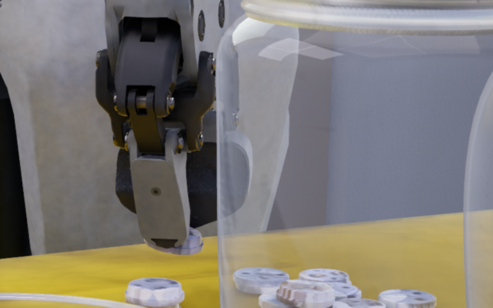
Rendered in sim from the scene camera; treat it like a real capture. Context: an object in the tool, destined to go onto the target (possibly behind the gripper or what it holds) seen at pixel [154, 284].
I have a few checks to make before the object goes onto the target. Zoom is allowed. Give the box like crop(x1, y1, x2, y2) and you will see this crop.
crop(100, 158, 250, 308)
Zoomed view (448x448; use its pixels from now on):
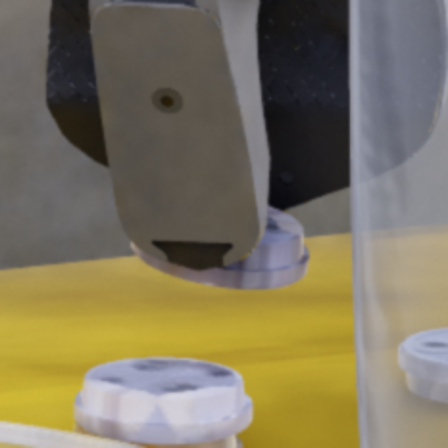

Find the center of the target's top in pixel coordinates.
(163, 377)

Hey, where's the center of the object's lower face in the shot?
(218, 260)

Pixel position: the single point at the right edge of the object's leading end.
(306, 273)

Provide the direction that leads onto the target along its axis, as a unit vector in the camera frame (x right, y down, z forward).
[-0.03, 0.98, 0.18]

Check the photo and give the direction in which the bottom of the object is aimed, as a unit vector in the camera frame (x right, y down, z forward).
[-0.17, 0.95, 0.25]

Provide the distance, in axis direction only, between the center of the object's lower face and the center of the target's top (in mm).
16.2 mm

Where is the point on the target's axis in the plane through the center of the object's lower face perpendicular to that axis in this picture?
(166, 268)

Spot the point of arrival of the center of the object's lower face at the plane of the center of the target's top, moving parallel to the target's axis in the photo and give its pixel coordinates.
(215, 368)

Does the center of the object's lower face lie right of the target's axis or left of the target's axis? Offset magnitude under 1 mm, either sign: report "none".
Right

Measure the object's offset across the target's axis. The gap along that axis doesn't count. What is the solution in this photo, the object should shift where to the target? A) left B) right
A

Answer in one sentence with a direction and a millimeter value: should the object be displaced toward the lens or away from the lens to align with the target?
It should be displaced 5.8 mm toward the lens.

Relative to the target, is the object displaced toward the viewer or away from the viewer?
Away from the viewer

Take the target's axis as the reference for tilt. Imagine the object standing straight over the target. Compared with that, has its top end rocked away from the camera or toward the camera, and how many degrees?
Toward the camera, 4 degrees.

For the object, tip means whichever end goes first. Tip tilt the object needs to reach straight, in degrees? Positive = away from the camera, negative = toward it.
-4°

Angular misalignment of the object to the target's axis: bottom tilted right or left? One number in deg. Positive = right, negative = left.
-8

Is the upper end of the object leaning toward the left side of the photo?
No
